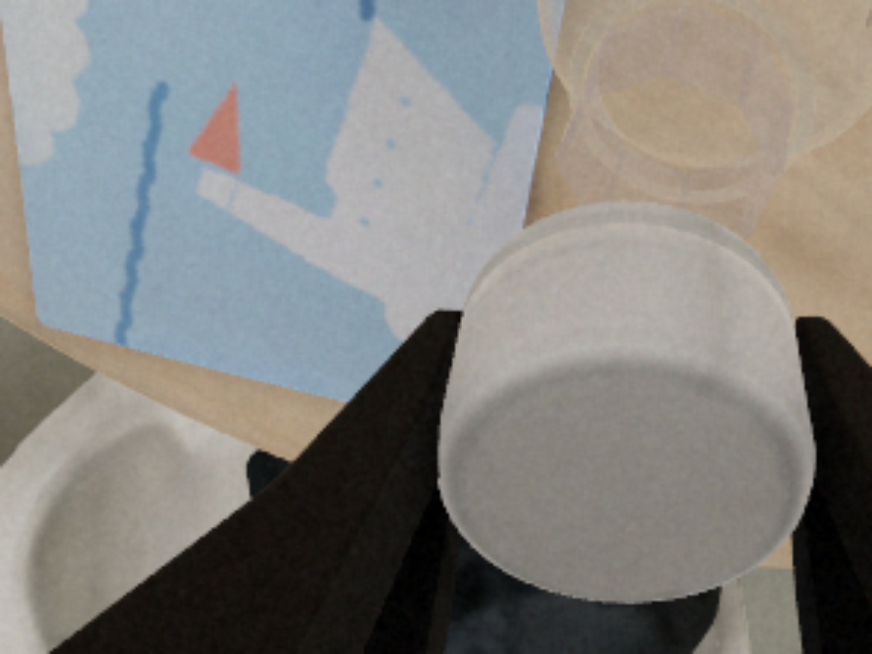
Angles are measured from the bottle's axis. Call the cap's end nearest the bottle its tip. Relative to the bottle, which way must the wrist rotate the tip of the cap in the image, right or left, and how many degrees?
Right, 10 degrees
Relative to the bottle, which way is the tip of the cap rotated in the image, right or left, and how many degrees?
Left, 10 degrees
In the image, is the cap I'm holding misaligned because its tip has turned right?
No
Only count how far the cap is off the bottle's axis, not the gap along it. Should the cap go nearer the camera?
Yes
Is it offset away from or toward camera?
Away
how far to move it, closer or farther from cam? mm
closer, 2.0 mm
